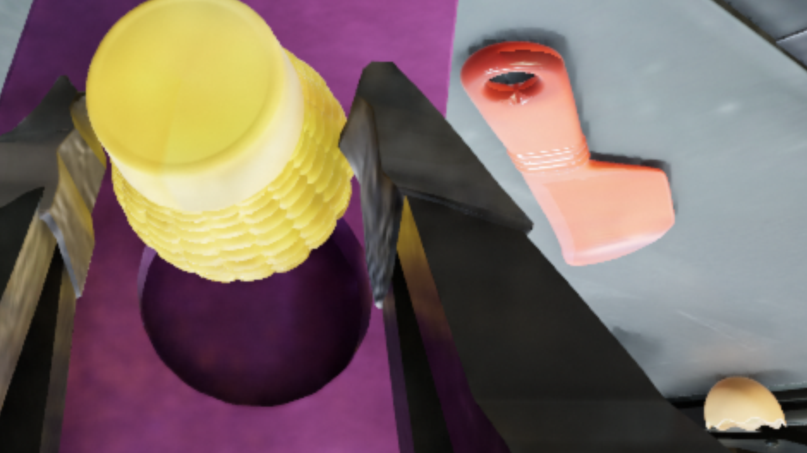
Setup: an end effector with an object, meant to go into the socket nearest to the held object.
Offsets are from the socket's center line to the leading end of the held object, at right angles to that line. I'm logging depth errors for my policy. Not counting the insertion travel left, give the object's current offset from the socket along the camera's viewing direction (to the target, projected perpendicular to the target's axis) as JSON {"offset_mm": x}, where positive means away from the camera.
{"offset_mm": 14.2}
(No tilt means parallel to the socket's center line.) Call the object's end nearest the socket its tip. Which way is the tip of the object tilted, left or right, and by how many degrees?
Right, 12 degrees
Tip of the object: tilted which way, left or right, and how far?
12° to the right
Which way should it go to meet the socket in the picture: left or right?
Right
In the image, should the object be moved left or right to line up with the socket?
Right
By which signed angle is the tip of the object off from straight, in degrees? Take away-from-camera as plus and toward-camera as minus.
+8°
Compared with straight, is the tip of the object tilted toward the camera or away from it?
The tip is tilted 8° away from the camera.
